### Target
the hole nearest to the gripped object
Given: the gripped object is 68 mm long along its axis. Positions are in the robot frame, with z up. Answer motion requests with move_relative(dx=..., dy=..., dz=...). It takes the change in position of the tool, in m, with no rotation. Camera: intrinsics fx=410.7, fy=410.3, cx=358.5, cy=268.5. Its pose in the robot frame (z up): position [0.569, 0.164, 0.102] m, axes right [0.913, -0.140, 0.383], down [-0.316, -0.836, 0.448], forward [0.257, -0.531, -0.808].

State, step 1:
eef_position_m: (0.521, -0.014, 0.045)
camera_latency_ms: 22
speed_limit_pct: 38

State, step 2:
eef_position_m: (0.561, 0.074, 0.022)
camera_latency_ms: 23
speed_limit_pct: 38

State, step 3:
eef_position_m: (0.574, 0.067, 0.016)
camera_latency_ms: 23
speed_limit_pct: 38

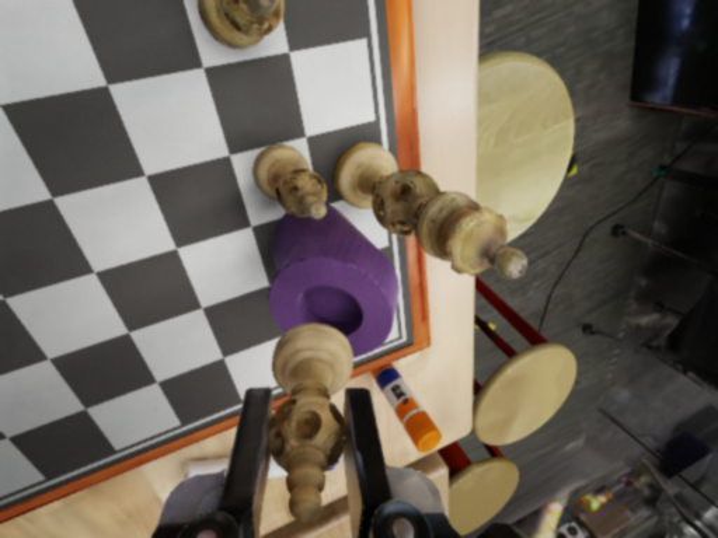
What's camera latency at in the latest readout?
23 ms
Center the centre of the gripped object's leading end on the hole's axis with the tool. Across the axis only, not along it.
move_relative(dx=-0.005, dy=-0.010, dz=-0.003)
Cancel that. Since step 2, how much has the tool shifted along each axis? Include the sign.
(0.013, -0.007, -0.006)
